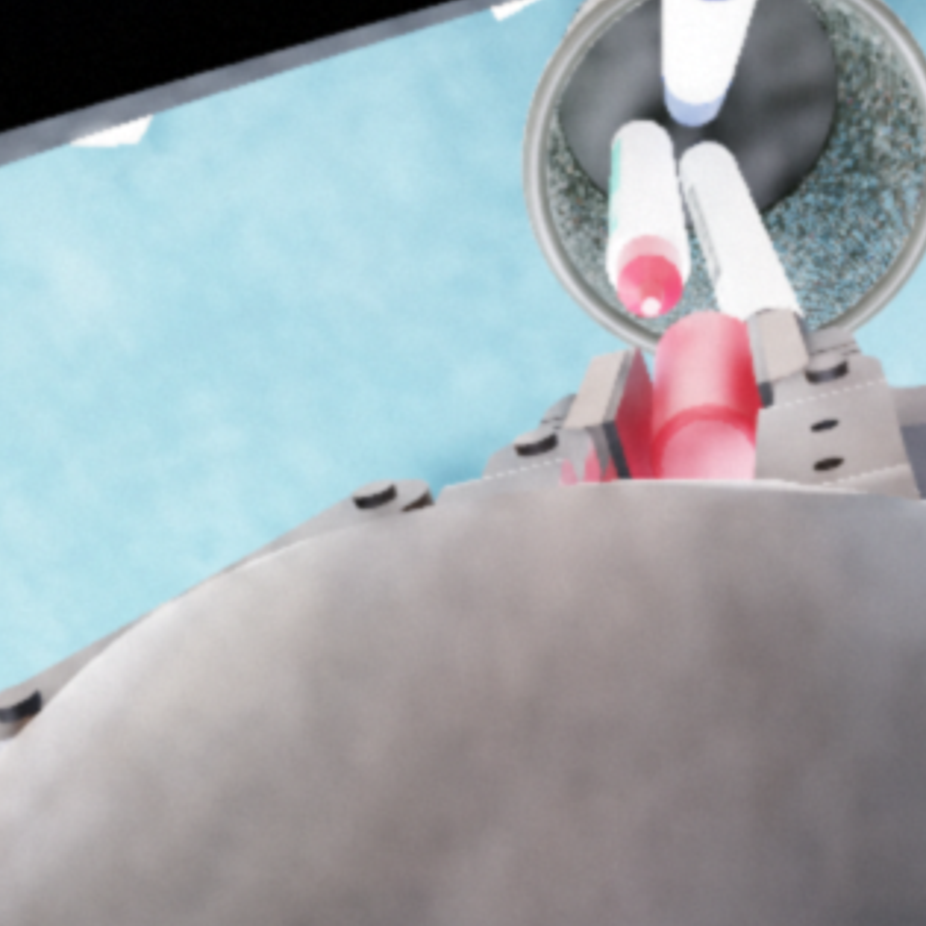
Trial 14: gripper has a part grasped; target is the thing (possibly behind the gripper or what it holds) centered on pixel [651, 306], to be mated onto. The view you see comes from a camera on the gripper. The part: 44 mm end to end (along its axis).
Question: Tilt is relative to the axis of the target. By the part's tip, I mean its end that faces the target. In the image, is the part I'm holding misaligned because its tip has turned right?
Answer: Yes
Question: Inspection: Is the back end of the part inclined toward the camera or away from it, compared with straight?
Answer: The back end is inclined 8° toward the camera.
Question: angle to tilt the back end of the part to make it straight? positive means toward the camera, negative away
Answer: -8°
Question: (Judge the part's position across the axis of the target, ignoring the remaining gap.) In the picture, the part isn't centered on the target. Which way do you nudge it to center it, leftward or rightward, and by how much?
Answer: Leftward, 7.5 mm
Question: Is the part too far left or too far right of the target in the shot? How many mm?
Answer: Right, 7.5 mm
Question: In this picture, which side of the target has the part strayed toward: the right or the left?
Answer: It has strayed toward the right.
